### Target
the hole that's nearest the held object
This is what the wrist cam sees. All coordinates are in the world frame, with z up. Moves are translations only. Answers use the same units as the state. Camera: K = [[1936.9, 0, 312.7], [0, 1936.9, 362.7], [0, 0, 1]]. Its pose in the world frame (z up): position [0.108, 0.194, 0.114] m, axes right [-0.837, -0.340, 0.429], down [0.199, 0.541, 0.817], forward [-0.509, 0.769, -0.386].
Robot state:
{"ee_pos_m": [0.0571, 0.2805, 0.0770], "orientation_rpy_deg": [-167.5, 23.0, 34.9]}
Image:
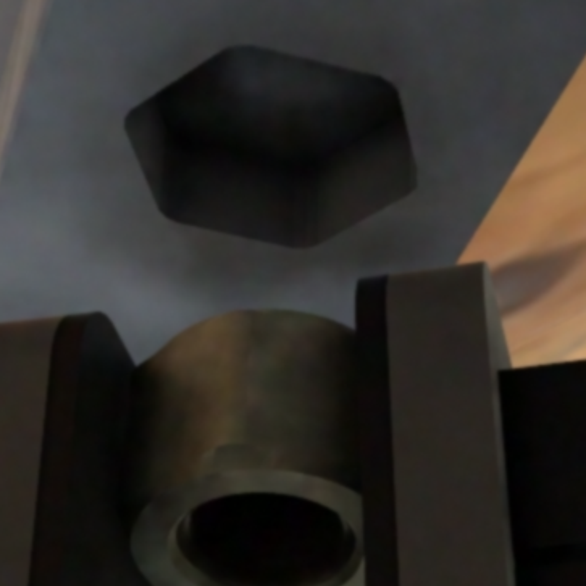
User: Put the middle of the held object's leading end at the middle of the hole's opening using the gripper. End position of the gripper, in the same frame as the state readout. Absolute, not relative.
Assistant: [0.0546, 0.2727, 0.0659]
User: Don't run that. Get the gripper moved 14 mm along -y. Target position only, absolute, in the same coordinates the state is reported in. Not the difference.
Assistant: [0.0571, 0.2665, 0.0770]
